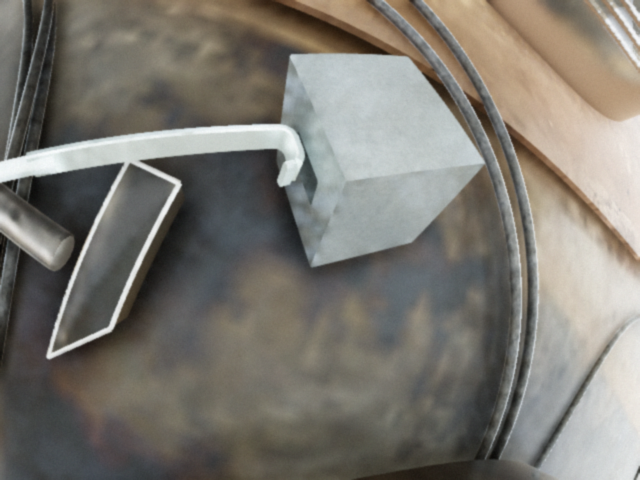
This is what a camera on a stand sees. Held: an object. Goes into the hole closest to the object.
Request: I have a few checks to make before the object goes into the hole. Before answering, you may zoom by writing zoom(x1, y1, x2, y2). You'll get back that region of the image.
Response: zoom(40, 0, 350, 310)
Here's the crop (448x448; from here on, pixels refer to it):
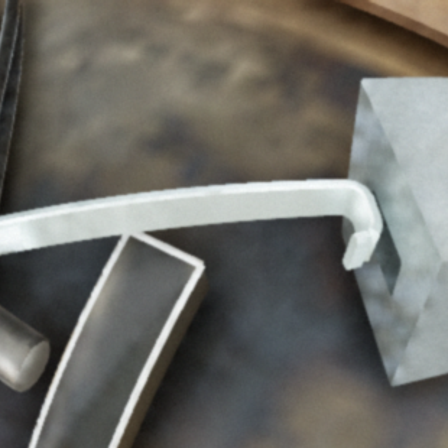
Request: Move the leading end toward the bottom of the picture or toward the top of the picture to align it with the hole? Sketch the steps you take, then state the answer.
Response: Leading end at (372, 222), hole at (382, 242)
Gap along the axis ≈ 2.7 mm
Pushed straight in, it lands at (386, 220)
Its miss has a component of 21.6 px toward the top of the picture
Scale that way ≈ 5.2 px/mm
Offset = 21.6 / 5.2 = 4.2 mm
Final answer: Down
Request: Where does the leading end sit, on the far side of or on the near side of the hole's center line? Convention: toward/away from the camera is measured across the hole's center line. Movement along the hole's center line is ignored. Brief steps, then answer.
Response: Leading end at (372, 222), hole at (382, 242)
Gap along the axis ≈ 2.7 mm
Pushed straight in, it lands at (386, 220)
Its miss has a component of 7.7 px to the near side
Scale that way ≈ 1.52 px/mm
Offset = 7.7 / 1.52 = 5.1 mm
Final answer: Near side
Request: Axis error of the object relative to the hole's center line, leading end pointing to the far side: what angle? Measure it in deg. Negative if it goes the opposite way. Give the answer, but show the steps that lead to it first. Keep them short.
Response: If it were straight, the object would be seen about 74° from end-on
It's seen about 68° from end-on
Its rear end leans 74 - 68 = 6° to the near side, so its leading end points to the far side
Final answer: 6
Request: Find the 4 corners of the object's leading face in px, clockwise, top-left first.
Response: (370, 182), (388, 233), (375, 262), (358, 212)
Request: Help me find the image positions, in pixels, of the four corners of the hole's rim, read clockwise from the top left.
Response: (372, 187), (401, 263), (391, 298), (366, 226)
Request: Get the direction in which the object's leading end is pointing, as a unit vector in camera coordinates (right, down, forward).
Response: [0.90, -0.14, 0.41]
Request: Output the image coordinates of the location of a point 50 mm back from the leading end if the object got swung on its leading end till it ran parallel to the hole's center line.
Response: (102, 274)
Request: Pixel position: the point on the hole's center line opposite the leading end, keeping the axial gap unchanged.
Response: (368, 244)
